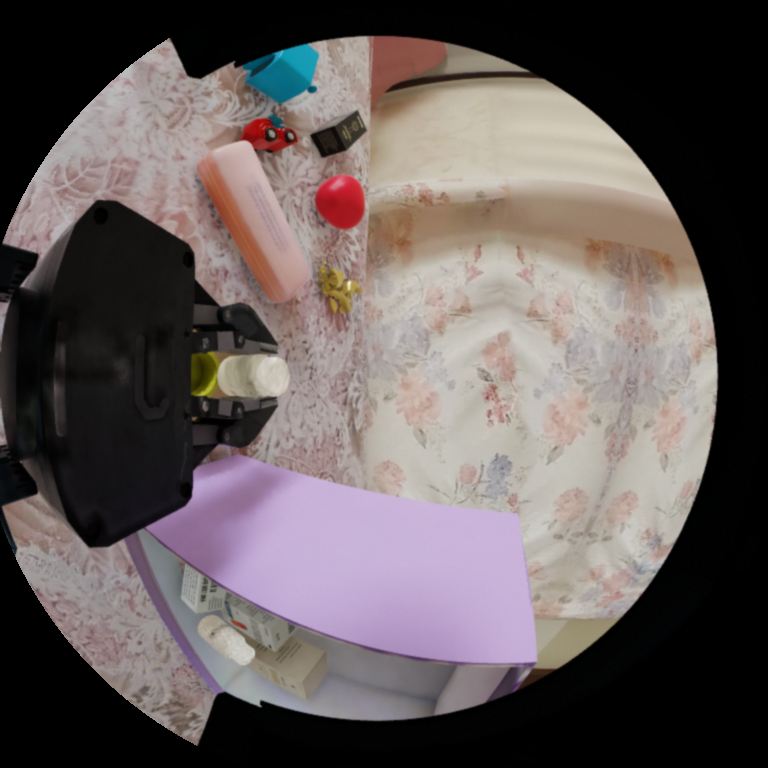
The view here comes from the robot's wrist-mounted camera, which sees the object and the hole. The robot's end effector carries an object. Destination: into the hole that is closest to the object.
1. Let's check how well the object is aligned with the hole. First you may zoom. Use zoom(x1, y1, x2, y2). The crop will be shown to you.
zoom(150, 310, 320, 480)
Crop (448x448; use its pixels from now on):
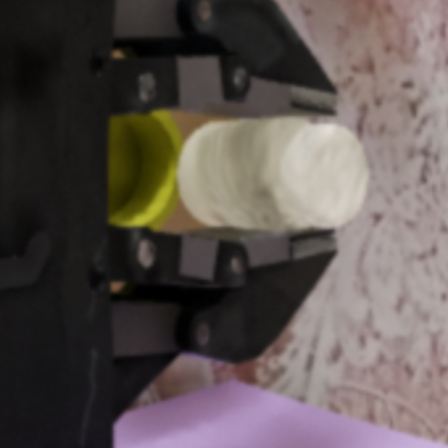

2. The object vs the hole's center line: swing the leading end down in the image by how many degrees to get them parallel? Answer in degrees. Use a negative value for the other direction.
-3.8

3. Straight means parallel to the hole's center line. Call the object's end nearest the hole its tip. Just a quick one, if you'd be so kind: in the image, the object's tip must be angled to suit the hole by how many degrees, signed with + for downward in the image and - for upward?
-3.8°

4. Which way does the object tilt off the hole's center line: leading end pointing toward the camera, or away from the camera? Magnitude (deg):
away, 0.9°

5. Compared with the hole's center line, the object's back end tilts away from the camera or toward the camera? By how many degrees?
toward, 0.9°

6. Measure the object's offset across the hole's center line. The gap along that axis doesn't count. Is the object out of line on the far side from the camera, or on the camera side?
On the far side from the camera, 18.6 mm.

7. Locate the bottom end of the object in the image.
(216, 174)

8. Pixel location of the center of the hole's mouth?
(128, 168)

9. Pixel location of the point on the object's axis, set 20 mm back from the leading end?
(265, 174)

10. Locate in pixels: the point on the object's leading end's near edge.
(174, 168)

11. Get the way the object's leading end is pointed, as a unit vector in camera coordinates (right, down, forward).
[-0.92, -0.03, 0.40]

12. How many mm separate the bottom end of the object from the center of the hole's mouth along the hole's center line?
13.2 mm

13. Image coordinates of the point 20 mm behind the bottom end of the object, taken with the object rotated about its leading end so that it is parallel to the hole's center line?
(266, 180)

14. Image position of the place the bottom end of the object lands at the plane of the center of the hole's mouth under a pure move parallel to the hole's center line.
(188, 170)
